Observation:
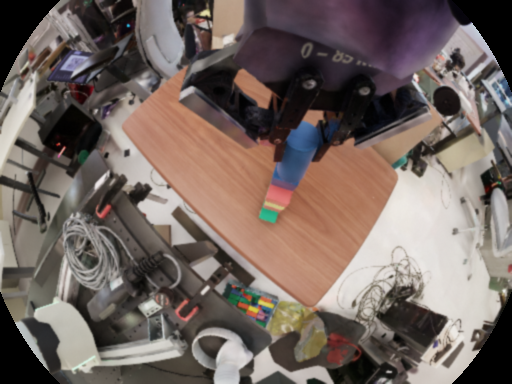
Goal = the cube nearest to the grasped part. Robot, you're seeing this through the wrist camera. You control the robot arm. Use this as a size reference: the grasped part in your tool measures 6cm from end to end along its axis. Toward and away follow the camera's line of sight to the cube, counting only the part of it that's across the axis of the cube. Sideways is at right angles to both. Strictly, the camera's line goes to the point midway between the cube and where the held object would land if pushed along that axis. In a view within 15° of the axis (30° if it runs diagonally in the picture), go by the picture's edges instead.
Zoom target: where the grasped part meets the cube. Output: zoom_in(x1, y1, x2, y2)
zoom_in(240, 110, 340, 210)
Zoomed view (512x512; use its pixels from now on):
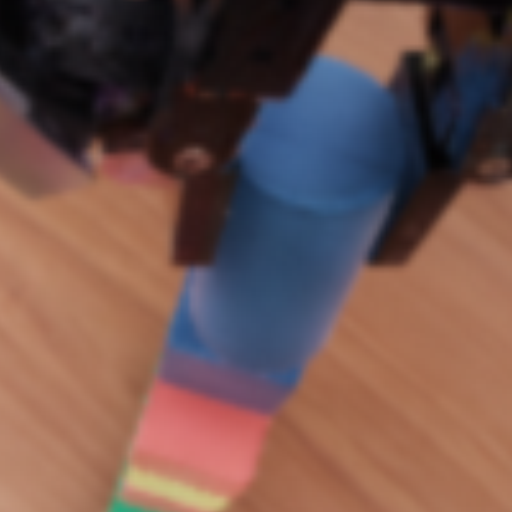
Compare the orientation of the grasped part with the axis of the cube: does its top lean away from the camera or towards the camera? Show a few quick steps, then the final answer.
If it were straight, the grasped part would be seen about 22° from end-on
It's seen about 28° from end-on
Its top leans 28 - 22 = 6° away from the camera, so its bottom points towards the camera
=> away
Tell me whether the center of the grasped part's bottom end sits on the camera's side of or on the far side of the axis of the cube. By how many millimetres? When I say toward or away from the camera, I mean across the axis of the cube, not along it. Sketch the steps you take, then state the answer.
Bottom at (262, 307), cube at (251, 302)
Gap along the axis ≈ 7.8 mm
Pushed straight on, it lands at (256, 319)
Its miss has a component of 13.5 px towards the camera
Scale that way ≈ 4.4 px/mm
Offset = 13.5 / 4.4 = 3.1 mm
=> camera's side, 3.1 mm
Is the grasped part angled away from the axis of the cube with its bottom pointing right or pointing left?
right
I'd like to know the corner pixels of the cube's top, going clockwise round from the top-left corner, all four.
(203, 220), (334, 263), (300, 388), (163, 343)
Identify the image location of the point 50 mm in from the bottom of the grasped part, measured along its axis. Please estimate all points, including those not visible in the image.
(306, 167)
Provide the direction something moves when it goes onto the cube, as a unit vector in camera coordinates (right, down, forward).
[0.01, 0.22, 0.98]
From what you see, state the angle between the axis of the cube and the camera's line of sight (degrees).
22 deg
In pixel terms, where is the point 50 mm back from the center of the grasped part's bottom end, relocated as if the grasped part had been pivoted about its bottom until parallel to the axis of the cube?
(315, 203)
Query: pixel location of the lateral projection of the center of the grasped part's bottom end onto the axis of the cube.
(257, 289)
